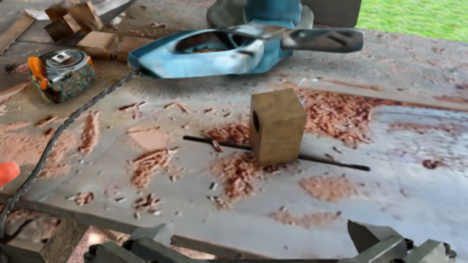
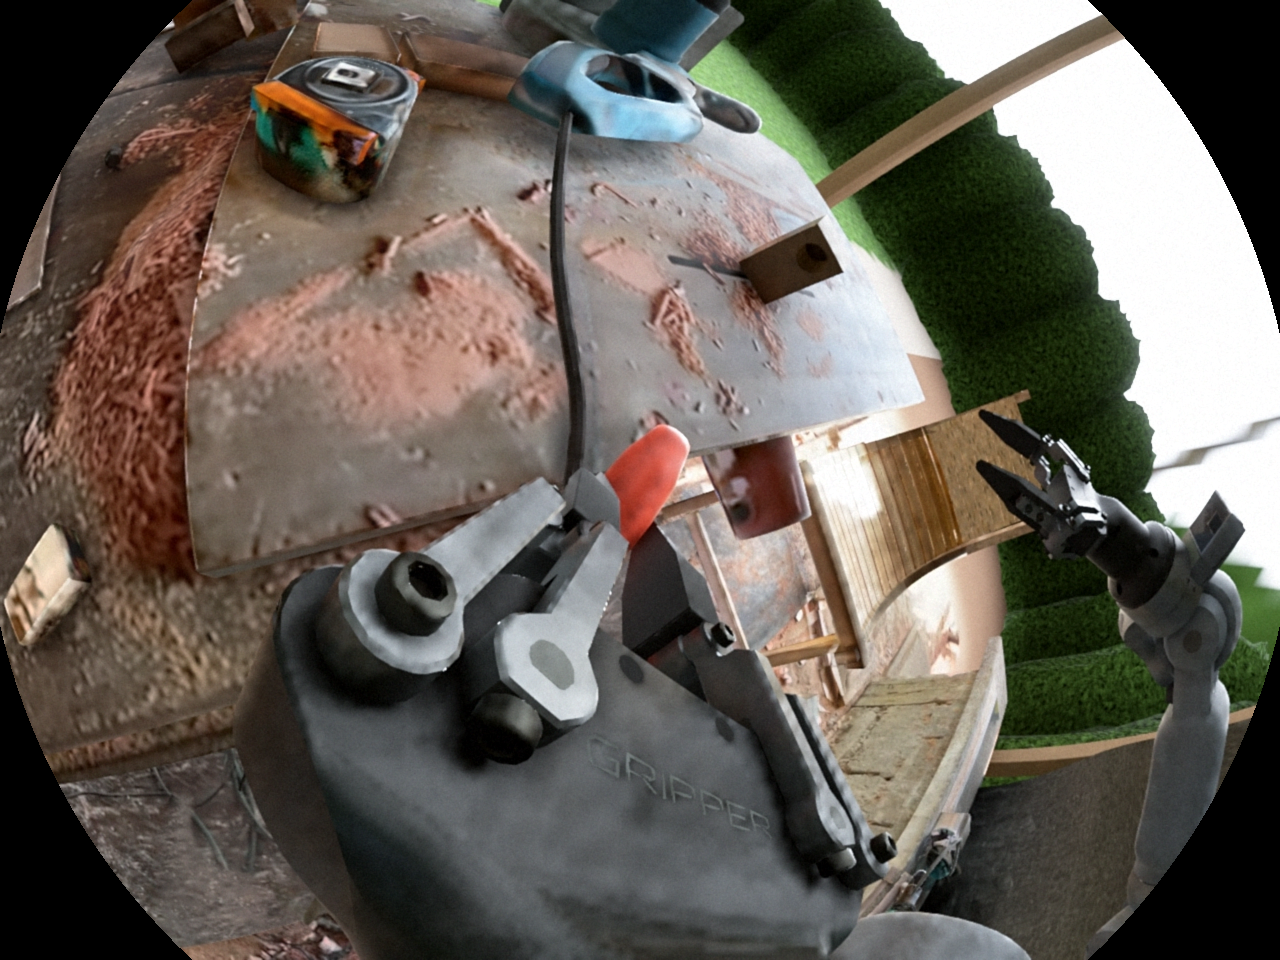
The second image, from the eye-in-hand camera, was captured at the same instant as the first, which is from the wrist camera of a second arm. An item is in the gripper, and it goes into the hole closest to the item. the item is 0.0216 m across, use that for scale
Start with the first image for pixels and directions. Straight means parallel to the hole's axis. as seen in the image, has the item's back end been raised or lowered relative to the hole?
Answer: it's been lowered.
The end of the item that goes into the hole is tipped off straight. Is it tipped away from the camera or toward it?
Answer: toward
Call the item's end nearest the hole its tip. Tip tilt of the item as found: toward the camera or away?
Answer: As found, the tip is tilted 6° toward the camera.
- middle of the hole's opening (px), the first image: (256, 121)
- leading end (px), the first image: (14, 168)
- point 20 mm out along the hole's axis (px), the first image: (237, 125)
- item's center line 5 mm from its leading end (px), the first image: (9, 170)
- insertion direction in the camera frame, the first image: [0.97, -0.19, 0.17]
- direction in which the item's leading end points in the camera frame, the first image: [0.90, -0.42, 0.06]
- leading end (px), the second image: (672, 438)
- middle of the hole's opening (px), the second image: (811, 258)
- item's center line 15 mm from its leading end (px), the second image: (648, 471)
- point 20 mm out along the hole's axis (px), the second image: (806, 265)
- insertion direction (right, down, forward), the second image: [0.49, -0.64, 0.59]
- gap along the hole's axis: 235.6 mm
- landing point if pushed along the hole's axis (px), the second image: (810, 258)
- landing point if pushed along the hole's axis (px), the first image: (256, 122)
